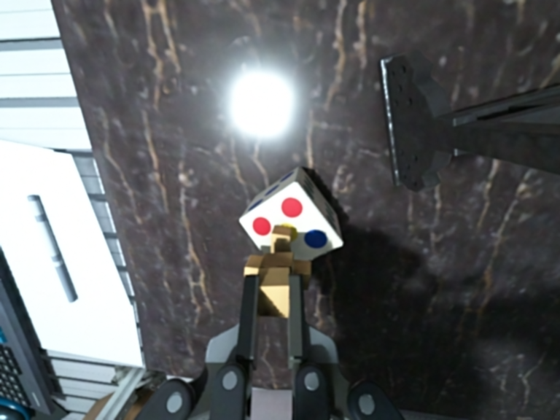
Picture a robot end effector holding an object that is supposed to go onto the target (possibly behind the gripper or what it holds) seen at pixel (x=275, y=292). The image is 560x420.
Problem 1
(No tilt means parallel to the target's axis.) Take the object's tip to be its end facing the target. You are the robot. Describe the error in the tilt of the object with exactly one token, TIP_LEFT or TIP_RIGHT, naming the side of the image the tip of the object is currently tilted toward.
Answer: TIP_LEFT
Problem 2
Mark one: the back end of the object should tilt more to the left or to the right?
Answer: left
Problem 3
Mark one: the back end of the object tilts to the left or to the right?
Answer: right
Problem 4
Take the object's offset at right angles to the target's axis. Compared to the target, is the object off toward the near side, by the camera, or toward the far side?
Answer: Toward the near side, 8.5 mm.
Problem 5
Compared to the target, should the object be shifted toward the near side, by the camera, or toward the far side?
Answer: Toward the far side, 8.5 mm.
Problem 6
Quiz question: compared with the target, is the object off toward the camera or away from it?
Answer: Toward it
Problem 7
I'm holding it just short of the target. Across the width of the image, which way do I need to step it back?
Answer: To the right.
